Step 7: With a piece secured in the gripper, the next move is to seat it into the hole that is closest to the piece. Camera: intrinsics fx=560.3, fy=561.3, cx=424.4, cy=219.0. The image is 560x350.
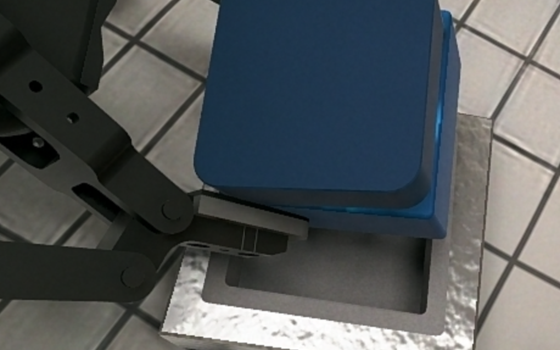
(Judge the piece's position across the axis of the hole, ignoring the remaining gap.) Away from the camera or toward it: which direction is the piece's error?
Away from the camera.
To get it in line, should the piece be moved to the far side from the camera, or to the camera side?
To the camera side, 19.0 mm.
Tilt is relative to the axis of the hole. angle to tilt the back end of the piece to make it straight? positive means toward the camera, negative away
-9°
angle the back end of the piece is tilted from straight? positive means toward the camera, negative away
+9°
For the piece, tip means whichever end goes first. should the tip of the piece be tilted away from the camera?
no
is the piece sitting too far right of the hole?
yes
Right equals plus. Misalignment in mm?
7.3 mm
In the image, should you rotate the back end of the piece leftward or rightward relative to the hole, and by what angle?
Rightward, 17°
